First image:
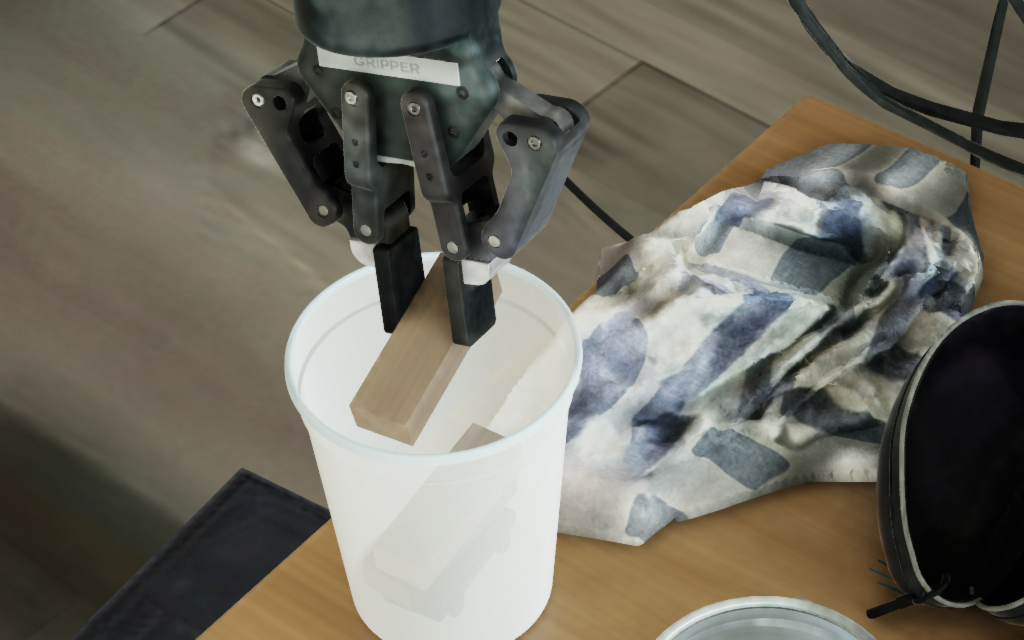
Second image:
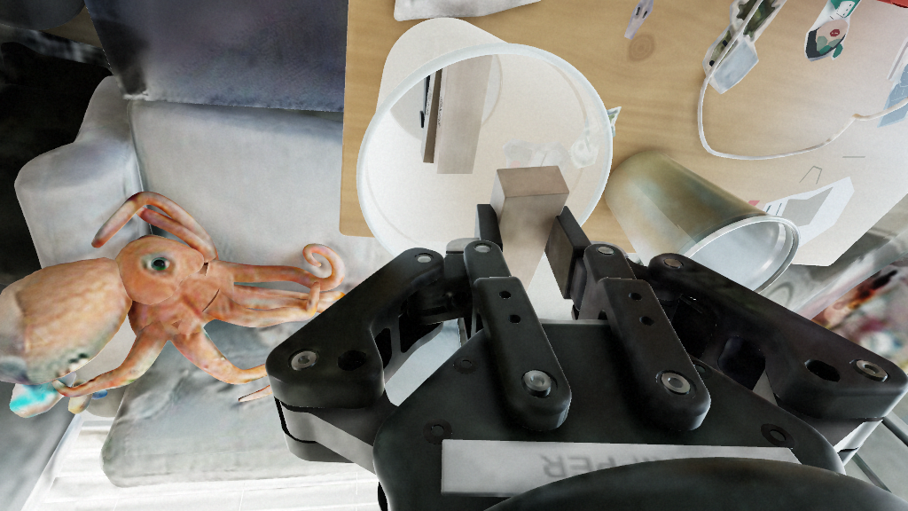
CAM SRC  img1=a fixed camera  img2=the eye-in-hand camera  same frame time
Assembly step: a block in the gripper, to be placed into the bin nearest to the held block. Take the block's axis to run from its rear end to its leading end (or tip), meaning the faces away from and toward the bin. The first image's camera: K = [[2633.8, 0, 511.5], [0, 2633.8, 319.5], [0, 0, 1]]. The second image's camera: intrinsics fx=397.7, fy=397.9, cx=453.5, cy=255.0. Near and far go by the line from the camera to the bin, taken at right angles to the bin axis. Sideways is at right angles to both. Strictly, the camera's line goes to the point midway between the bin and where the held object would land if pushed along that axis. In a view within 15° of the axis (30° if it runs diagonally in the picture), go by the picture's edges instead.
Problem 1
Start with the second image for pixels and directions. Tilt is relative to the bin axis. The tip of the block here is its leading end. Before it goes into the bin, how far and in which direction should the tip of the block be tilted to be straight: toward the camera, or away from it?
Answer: 12.6° away from the camera
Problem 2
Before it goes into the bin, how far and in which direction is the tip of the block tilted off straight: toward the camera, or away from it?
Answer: 12.6° toward the camera
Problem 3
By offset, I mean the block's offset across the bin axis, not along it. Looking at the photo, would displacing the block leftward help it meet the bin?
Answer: Yes
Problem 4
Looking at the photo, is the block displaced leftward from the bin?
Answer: No
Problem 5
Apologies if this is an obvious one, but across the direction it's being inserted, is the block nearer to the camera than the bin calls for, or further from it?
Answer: further
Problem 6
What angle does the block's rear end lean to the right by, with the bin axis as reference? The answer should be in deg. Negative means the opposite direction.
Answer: -6.0
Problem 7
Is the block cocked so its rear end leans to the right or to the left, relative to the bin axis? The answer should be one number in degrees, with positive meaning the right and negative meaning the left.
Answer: -6.0
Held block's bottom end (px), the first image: [430, 358]
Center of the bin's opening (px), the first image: [433, 351]
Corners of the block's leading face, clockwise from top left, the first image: [447, 273], [503, 291], [413, 447], [356, 426]
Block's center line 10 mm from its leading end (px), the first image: [425, 343]
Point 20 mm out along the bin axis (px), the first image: [430, 313]
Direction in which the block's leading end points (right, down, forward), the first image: [0.15, 0.56, 0.82]
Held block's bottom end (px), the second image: [509, 228]
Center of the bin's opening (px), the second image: [488, 187]
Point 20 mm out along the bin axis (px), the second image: [500, 212]
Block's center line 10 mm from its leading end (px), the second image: [515, 246]
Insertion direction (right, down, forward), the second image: [-0.17, -0.65, 0.74]
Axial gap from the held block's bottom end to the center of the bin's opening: 1.2 cm
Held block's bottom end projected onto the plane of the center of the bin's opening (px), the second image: [502, 213]
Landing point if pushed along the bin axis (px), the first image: [432, 381]
